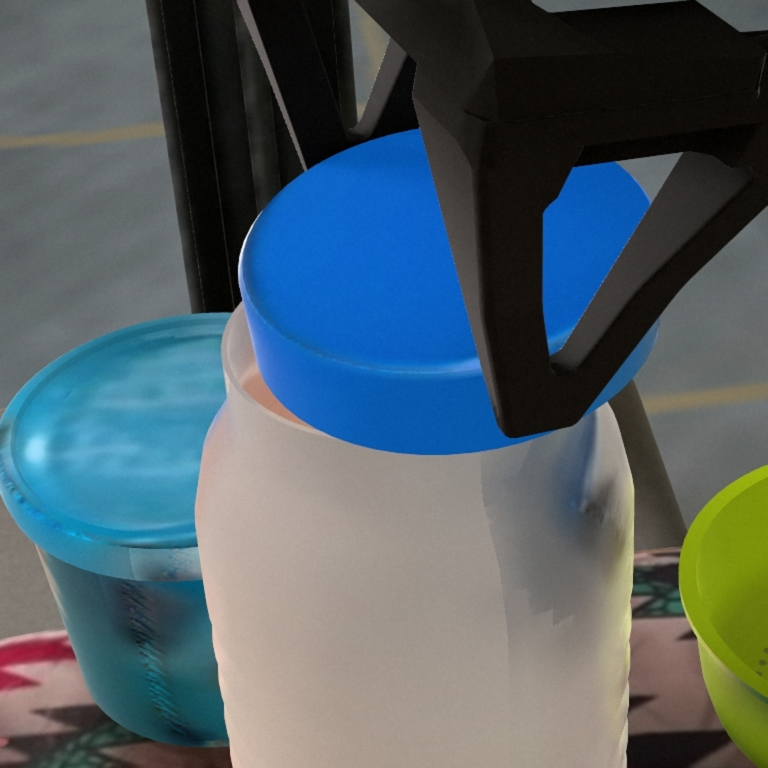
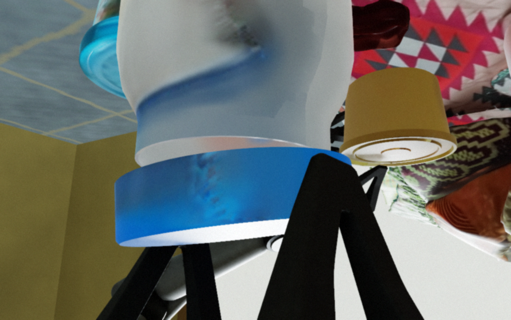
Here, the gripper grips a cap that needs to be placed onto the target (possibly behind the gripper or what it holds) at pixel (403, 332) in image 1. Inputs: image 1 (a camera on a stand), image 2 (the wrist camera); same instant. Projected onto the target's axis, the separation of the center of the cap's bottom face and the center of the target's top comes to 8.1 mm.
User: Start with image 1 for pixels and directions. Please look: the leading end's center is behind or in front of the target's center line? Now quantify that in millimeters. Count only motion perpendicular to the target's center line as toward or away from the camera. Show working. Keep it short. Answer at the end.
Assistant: Image 1: leading end at (455, 313), target at (403, 332)
Image 2: leading end at (235, 180), target at (234, 165)
Let g be the gap along the axis, d the offset away from image 1's camera, and s the offset to the right in image 1
s ≈ 10.2 mm
In image 1 it looks 3.0 mm out along the axis: 0.83 g + 0.55 d - 0.01 s = 3.0
In image 2 it looks 0.5 mm across the axis (right is positive): -0.86 d - 0.51 s = 0.5
Solving: g = 8.1 mm, d = -6.6 mm
So: In front, 6.6 mm
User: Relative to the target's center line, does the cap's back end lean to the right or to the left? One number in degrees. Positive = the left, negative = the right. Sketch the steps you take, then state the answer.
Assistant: Leading end at (455, 313)
10 mm back along its center line: (450, 272)
If it were straight, that would be at (453, 268)
The difference has a component of 3.6 px to the left
At about 5.34 px/mm, that's 3.6 / 5.34 = 0.7 mm
Its back end leans asin(0.7 / 10) = 4° that way, so its leading end points to the right
So: 4
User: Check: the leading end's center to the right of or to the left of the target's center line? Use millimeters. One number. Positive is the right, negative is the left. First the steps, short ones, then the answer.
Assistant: Leading end at (455, 313), target at (403, 332)
Gap along the axis ≈ 8.1 mm
Pushed straight on, it lands at (456, 348)
Its miss has a component of 52.3 px to the right
Scale that way ≈ 5.13 px/mm
Offset = 52.3 / 5.13 = 10.2 mm
So: 10.2
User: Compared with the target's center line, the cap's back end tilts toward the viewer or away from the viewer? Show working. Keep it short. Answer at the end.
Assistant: If it were straight, the cap would be seen about 57° from end-on
It's seen about 51° from end-on
Its back end leans 57 - 51 = 6° toward the viewer, so its leading end points away from the viewer
So: Toward
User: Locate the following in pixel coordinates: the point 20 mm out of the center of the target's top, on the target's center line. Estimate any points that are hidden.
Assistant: (398, 245)
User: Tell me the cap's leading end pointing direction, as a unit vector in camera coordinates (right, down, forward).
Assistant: [0.12, 0.75, 0.65]
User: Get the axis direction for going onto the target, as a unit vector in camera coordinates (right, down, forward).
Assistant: [0.06, 0.82, 0.58]
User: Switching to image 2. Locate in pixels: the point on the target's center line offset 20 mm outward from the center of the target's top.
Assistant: (232, 219)
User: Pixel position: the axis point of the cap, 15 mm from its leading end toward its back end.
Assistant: (239, 224)
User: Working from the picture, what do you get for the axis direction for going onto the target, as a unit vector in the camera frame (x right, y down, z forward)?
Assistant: [0.01, -0.97, 0.26]
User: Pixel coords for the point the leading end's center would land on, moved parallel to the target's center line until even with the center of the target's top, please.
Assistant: (235, 157)
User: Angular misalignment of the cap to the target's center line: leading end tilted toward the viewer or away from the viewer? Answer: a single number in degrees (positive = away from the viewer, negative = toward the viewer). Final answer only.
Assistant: 0
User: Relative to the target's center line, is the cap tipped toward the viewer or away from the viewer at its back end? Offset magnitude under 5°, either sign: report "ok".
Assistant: ok
